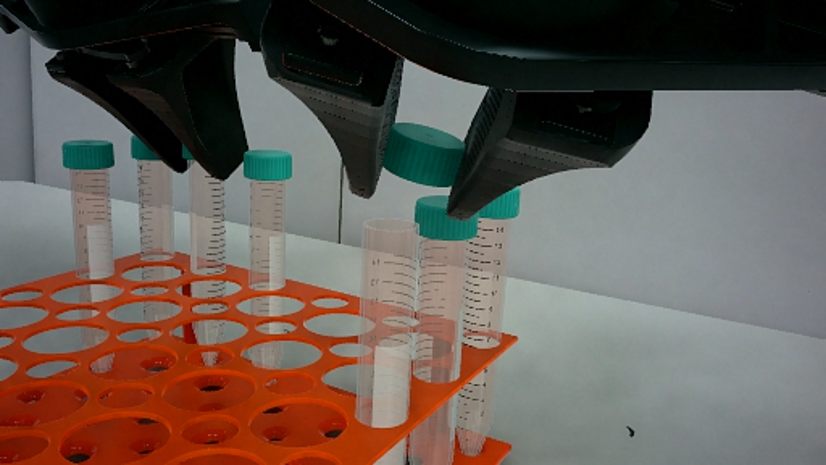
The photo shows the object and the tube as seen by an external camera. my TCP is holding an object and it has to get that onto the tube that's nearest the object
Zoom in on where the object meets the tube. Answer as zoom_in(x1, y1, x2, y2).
zoom_in(300, 80, 520, 300)
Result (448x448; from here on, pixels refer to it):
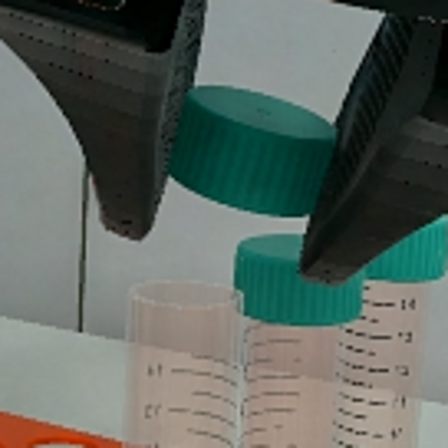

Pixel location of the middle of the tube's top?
(186, 292)

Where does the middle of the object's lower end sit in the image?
(242, 186)

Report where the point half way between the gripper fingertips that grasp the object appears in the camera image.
(239, 193)

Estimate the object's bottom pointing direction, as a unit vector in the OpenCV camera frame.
[-0.26, 0.90, 0.36]

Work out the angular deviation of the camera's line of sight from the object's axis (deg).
74°

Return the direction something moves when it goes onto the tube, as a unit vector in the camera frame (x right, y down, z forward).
[-0.05, 0.97, 0.25]

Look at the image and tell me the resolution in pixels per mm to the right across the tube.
7.0

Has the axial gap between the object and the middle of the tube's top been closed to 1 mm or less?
No

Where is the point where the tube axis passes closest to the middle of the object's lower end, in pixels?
(191, 169)

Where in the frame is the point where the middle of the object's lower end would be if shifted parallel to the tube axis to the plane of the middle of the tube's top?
(235, 315)

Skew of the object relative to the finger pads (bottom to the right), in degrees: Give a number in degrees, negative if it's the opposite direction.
0

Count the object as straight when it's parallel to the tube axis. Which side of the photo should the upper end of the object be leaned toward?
The left.

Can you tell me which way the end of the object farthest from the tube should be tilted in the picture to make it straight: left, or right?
Left

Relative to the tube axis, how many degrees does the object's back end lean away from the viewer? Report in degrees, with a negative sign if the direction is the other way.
-7

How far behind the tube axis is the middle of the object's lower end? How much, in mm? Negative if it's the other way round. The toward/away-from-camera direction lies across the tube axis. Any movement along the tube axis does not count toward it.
-11.9

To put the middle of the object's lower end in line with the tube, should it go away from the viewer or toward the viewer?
Away
